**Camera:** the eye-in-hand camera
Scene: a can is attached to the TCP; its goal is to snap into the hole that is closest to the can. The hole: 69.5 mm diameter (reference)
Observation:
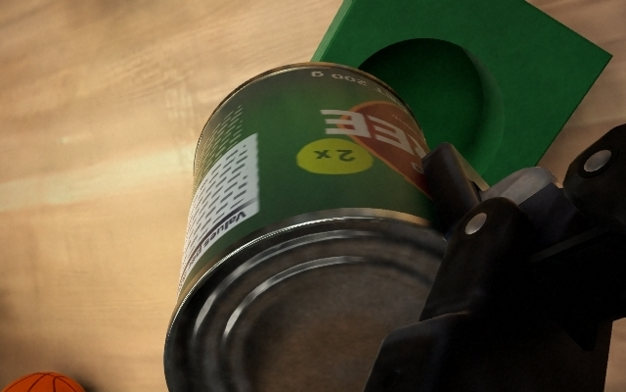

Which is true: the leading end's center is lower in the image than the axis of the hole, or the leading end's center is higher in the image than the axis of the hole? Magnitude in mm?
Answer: 7 mm higher

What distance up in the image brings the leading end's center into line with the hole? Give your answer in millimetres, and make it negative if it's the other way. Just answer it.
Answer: -7

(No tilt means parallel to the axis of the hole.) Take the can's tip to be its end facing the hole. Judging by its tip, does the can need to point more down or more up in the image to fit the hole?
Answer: down

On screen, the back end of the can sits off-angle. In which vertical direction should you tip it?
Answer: Up

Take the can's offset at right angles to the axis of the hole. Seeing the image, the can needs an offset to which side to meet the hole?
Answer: The right

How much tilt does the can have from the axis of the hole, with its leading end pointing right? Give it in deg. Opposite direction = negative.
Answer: -4

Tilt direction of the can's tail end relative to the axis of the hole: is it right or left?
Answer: right
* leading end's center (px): [311, 172]
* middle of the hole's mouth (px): [419, 125]
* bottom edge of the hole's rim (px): [415, 205]
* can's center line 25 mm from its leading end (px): [319, 220]
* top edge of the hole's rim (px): [424, 38]
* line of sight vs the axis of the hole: 17°
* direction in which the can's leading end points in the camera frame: [-0.08, -0.51, 0.85]
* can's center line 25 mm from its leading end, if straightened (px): [312, 203]
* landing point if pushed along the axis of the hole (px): [309, 109]
